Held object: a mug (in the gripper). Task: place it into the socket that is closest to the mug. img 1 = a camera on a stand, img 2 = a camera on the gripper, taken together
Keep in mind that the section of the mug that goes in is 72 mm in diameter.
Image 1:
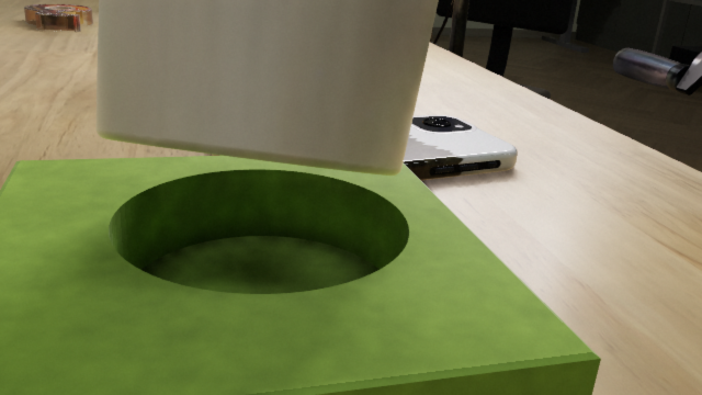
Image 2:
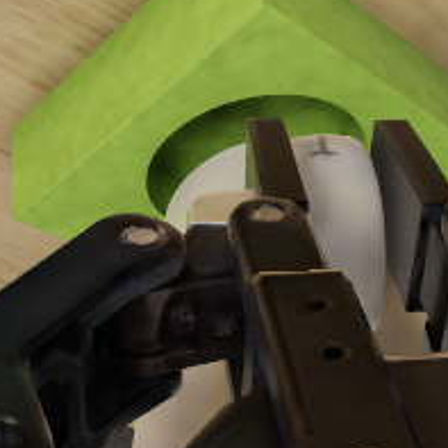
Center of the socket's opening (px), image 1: (263, 219)
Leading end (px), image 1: (253, 157)
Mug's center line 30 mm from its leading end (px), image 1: (269, 27)
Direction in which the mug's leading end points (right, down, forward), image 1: [-0.13, 0.99, 0.05]
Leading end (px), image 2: (272, 227)
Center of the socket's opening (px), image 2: (258, 172)
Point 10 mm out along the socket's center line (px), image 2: (263, 196)
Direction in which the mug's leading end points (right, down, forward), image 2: [0.01, -0.42, 0.91]
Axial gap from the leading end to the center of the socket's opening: 18.2 mm
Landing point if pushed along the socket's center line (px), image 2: (261, 183)
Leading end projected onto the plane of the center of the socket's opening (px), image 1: (252, 228)
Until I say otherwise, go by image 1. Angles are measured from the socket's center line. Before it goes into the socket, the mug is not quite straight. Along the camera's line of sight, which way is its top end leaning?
Away from the camera
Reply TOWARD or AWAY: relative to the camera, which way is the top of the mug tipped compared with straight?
AWAY
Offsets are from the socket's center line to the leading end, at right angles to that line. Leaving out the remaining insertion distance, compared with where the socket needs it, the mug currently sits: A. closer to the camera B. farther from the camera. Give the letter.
A
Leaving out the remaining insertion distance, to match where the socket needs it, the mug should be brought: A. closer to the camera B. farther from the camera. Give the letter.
B
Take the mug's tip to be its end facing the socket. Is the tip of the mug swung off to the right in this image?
No.
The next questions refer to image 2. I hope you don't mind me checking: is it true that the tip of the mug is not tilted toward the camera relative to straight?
Yes
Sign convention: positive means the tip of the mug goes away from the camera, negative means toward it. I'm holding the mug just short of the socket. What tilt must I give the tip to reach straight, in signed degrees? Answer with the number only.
-19
